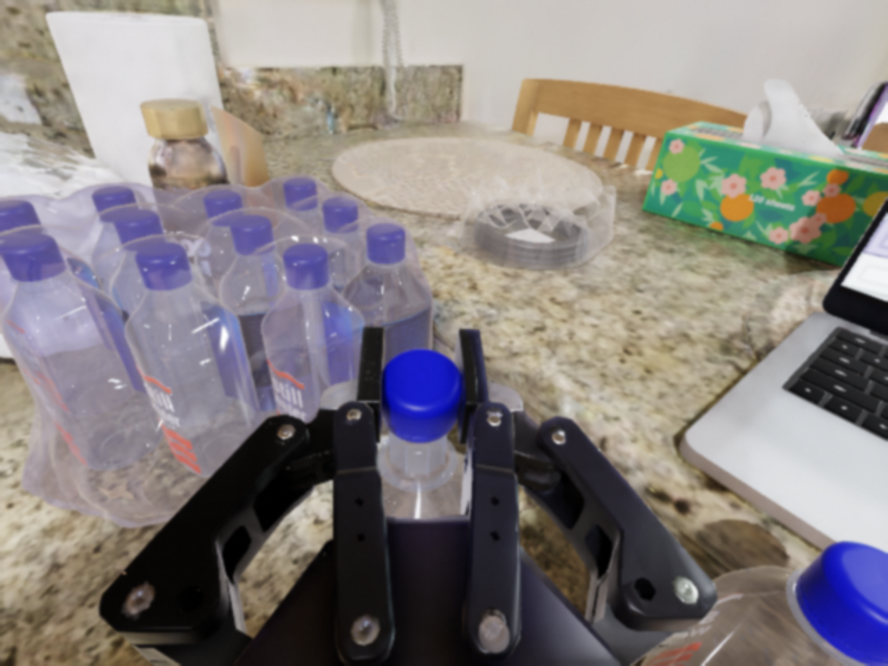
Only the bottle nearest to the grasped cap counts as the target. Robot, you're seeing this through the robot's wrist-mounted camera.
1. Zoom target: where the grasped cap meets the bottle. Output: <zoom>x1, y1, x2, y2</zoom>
<zoom>340, 350, 490, 500</zoom>
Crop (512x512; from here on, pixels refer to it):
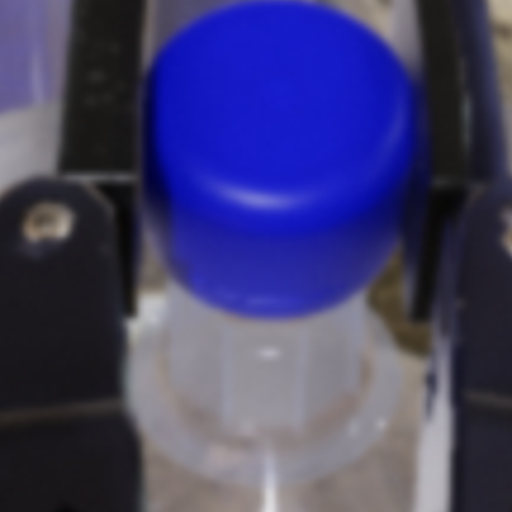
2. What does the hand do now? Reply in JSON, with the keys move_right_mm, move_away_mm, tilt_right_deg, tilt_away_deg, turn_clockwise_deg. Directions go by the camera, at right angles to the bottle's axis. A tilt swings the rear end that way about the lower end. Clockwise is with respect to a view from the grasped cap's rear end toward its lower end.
{"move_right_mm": -0.4, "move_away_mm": -0.3, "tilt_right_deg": 0, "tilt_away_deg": 14, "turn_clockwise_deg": 0}
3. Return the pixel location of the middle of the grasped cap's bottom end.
(273, 201)
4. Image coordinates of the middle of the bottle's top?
(268, 256)
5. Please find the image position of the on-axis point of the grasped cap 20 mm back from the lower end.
(279, 96)
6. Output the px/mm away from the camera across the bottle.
6.5
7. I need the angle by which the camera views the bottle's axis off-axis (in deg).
44°
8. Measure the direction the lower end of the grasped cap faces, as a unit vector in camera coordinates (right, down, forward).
[-0.07, 0.66, 0.75]
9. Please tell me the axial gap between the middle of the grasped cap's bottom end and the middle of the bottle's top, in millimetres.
8 mm
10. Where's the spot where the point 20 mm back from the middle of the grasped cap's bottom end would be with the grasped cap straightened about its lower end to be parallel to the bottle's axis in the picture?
(278, 61)
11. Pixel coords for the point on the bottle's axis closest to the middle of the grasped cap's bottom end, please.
(270, 203)
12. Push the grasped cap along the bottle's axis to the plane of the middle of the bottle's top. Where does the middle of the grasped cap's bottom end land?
(271, 254)
